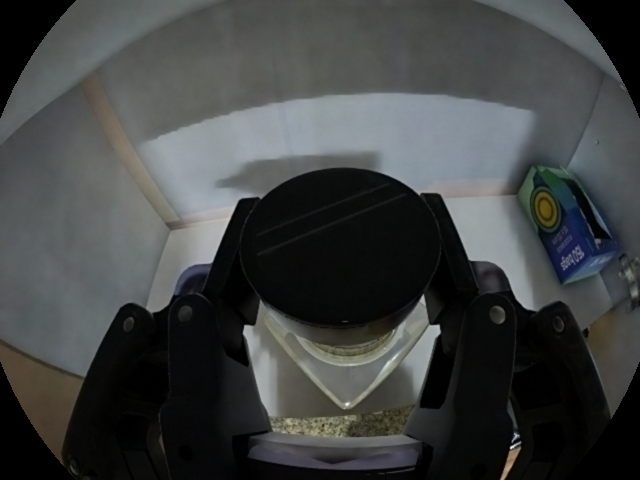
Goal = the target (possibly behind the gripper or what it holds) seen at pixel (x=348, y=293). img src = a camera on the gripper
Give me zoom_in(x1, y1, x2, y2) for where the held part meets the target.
zoom_in(220, 180, 500, 460)
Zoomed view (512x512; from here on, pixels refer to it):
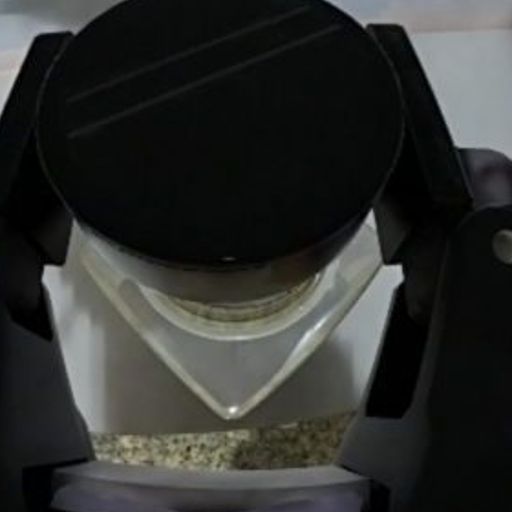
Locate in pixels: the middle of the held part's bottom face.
[221, 153]
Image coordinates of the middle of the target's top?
[234, 207]
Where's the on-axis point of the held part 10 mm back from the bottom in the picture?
[219, 117]
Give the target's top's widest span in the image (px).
215
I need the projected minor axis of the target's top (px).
195
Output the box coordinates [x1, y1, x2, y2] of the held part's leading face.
[72, 49, 373, 305]
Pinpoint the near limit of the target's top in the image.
[236, 315]
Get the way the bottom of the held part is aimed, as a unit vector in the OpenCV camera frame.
[0.10, 0.64, 0.76]
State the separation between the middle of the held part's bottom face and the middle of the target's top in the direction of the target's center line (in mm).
23.6
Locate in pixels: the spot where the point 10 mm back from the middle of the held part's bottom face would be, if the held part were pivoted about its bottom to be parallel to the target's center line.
[219, 120]
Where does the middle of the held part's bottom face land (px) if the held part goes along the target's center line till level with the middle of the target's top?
[224, 207]
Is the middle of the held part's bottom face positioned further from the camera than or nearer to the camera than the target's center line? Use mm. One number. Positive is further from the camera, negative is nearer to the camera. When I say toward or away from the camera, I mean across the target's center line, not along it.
0.1
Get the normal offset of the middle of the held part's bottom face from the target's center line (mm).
2.3
